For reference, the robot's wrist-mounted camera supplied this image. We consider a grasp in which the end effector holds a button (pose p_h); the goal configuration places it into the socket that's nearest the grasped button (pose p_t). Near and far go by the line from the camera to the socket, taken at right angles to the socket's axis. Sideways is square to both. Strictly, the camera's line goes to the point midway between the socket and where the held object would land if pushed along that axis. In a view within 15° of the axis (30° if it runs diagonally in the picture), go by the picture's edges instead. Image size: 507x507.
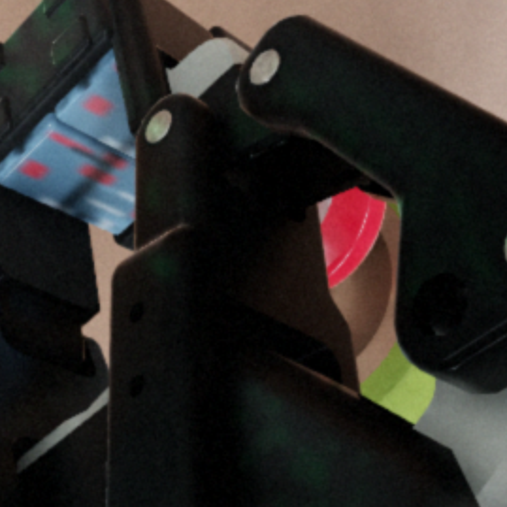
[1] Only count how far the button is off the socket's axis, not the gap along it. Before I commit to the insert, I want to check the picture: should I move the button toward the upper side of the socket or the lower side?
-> Move it toward the lower side in the picture.

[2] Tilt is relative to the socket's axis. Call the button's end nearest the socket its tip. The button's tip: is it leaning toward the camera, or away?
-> toward

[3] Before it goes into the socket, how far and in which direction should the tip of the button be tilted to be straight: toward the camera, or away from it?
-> 6° away from the camera

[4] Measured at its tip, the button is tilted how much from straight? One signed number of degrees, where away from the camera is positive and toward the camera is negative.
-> -6°
